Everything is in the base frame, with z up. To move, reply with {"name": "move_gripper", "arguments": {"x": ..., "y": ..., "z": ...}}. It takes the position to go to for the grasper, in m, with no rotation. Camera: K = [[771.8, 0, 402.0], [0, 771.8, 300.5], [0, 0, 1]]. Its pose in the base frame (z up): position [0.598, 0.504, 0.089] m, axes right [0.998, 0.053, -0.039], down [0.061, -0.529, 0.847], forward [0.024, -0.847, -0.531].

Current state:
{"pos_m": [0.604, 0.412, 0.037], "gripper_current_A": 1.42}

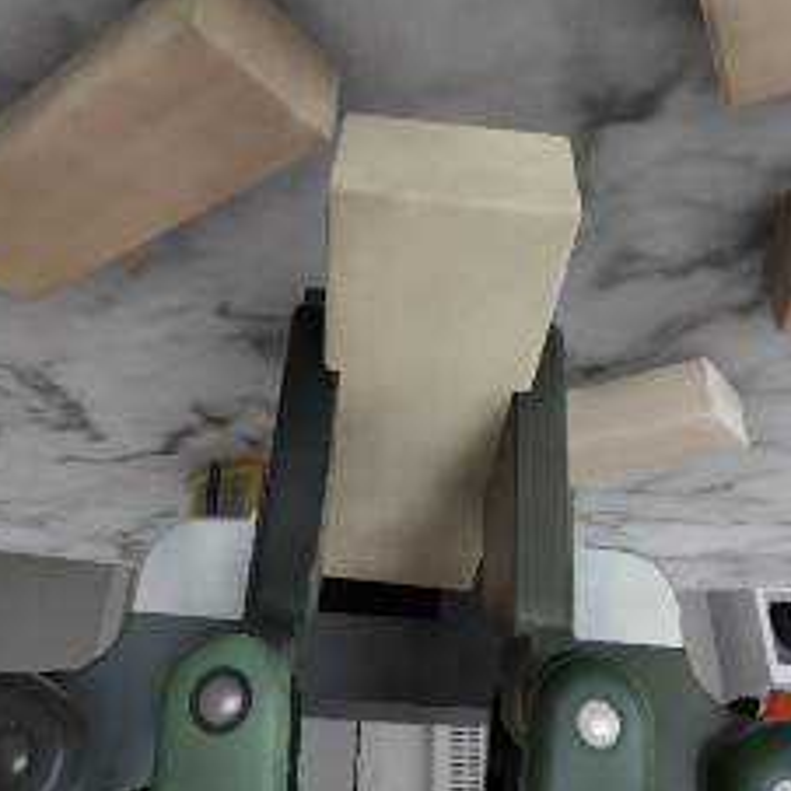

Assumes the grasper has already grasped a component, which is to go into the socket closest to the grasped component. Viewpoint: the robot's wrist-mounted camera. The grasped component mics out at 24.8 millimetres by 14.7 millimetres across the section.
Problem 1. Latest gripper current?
1.42 A
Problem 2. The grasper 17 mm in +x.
{"name": "move_gripper", "arguments": {"x": 0.621, "y": 0.412, "z": 0.037}}
